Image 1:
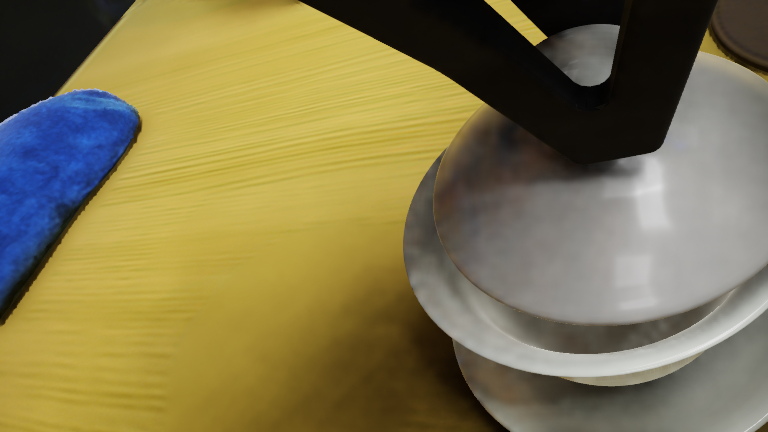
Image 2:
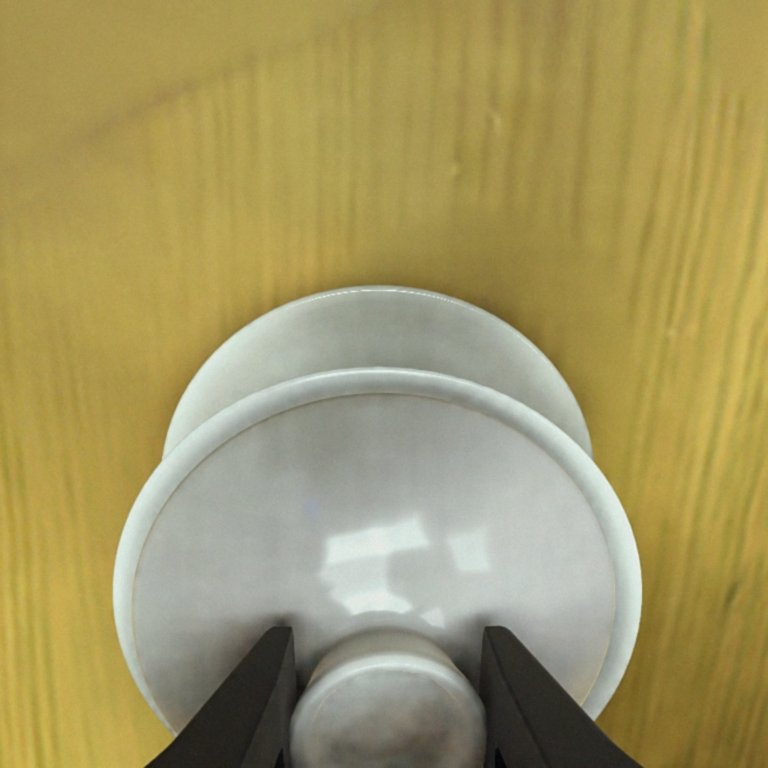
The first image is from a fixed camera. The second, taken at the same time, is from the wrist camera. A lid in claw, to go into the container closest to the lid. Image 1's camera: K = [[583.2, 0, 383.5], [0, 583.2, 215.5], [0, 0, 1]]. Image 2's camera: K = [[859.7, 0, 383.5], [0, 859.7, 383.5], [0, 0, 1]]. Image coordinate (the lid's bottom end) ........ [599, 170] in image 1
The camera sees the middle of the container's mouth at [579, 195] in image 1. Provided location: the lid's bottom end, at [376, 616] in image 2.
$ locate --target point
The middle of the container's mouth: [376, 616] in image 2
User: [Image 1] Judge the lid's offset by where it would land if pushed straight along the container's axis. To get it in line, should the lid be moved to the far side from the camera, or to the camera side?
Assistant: To the far side from the camera, 1 mm.

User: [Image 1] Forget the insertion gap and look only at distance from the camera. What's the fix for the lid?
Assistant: Move it away from the camera.

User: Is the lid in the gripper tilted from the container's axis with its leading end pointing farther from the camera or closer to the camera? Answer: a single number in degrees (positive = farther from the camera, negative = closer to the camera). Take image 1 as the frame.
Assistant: 3

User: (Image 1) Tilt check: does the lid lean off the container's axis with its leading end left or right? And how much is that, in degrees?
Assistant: Left, 1 deg

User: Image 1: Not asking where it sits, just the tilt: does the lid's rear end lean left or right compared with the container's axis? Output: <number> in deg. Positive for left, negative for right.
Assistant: -1
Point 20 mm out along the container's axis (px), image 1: [561, 132]
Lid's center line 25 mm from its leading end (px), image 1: [581, 83]
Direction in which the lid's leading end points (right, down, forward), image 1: [0.40, 0.58, 0.71]
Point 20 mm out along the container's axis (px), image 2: [376, 698]
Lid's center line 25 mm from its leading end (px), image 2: [387, 726]
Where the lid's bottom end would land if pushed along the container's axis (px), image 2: [376, 588]
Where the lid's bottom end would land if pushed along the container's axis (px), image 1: [604, 193]
